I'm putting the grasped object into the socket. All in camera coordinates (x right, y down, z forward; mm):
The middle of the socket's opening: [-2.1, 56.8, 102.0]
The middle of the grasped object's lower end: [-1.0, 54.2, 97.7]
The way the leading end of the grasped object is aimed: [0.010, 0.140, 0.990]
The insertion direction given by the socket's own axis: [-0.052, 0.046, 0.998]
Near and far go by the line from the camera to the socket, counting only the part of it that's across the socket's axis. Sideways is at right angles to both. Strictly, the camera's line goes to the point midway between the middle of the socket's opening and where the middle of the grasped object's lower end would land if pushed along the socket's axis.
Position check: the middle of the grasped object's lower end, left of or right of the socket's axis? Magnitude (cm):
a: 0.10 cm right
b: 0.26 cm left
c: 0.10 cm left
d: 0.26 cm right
a
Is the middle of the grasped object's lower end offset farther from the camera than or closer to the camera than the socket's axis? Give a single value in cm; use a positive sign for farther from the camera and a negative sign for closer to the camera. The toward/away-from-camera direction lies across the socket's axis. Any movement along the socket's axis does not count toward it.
-0.23
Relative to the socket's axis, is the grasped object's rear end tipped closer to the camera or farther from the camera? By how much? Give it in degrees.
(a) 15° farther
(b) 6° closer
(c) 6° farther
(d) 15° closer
b
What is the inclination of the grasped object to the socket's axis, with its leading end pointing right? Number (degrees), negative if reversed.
3
